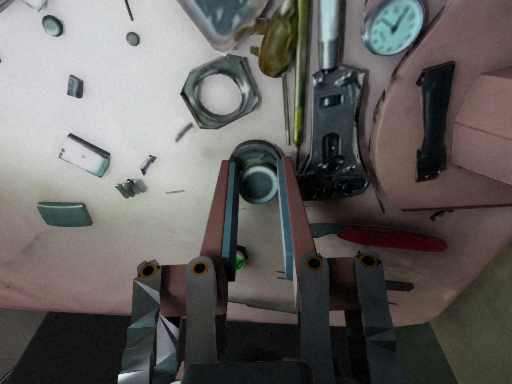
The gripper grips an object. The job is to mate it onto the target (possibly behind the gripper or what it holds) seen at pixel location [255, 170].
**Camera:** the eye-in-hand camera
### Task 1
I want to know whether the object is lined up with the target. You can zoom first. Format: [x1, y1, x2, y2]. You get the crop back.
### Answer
[210, 120, 310, 220]
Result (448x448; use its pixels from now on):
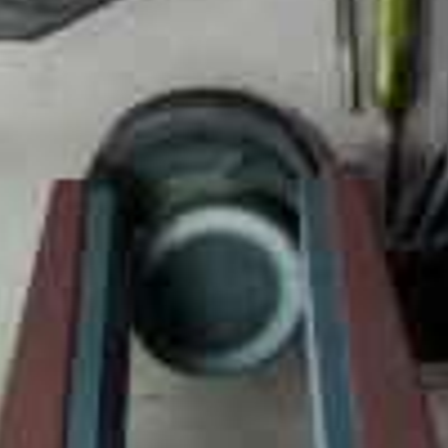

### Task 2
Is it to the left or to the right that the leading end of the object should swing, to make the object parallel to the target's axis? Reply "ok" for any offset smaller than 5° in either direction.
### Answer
ok

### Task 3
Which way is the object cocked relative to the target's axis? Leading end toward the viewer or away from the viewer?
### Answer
Away

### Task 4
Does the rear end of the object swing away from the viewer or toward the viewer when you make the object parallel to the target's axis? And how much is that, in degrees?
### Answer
22° away

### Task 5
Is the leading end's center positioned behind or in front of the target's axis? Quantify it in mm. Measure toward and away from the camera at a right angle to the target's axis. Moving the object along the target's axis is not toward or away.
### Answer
4.8 mm behind

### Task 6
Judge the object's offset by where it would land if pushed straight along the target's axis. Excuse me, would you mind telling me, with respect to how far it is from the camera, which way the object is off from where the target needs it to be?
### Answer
Too far from the camera

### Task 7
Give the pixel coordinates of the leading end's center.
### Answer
(217, 285)

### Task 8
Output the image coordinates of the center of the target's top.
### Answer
(204, 224)

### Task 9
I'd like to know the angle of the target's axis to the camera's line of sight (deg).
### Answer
34

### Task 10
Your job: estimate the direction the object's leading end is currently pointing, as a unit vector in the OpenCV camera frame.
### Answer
[0.02, -0.29, 0.96]

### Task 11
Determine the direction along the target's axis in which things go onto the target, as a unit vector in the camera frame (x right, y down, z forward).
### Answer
[0.01, -0.62, 0.78]
